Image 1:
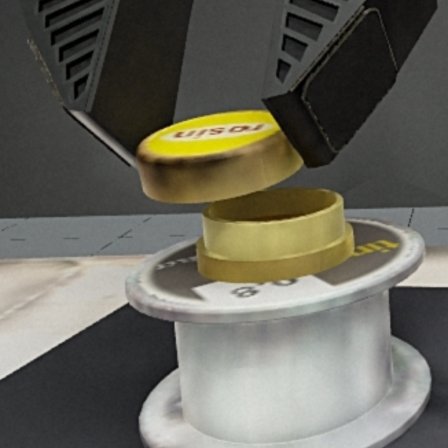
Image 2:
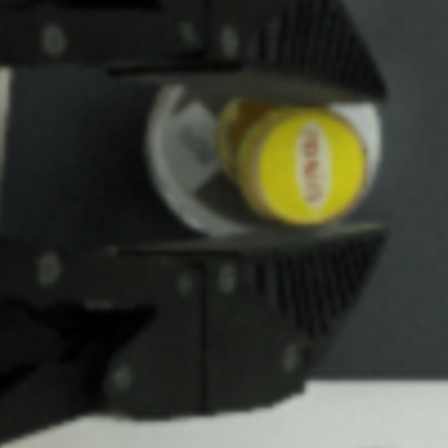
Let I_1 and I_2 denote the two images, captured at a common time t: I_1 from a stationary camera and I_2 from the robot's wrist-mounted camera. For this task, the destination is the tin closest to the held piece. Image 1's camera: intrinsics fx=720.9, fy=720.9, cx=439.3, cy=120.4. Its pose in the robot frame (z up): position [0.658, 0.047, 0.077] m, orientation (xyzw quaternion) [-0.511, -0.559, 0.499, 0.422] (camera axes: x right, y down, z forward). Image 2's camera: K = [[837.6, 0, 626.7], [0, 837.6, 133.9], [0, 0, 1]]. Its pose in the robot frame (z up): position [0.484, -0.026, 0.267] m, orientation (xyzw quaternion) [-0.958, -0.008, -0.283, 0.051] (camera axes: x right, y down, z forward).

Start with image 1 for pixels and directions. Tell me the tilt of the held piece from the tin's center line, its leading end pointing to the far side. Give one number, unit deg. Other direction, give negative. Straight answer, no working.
8

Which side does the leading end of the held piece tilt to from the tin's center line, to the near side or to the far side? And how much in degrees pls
8° to the far side

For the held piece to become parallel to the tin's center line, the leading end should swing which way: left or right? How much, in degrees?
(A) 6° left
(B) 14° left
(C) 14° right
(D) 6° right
A

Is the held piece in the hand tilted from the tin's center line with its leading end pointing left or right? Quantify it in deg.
6° right

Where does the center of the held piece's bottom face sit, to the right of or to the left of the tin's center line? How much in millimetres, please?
8.4 mm left

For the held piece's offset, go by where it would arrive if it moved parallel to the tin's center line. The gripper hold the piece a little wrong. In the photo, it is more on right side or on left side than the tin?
Left side
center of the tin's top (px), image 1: [273, 203]
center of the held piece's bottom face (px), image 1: [225, 170]
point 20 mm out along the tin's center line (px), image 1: [266, 101]
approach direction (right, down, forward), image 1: [0.04, 0.99, 0.15]
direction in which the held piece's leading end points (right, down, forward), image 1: [0.10, 0.95, 0.30]
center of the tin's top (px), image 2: [285, 135]
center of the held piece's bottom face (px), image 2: [299, 166]
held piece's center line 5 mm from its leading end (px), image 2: [307, 165]
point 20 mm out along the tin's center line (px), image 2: [302, 127]
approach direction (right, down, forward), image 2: [-0.54, 0.09, 0.83]
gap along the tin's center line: 7.1 mm
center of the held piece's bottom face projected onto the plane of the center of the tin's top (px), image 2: [293, 167]
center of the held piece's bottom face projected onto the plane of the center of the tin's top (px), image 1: [228, 206]

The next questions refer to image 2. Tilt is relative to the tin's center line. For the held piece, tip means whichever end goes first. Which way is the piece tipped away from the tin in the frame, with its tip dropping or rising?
rising

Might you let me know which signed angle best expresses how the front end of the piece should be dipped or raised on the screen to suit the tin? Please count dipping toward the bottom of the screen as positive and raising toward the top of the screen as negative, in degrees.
+2°

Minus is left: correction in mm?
-2.4 mm

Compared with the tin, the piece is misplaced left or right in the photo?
Right
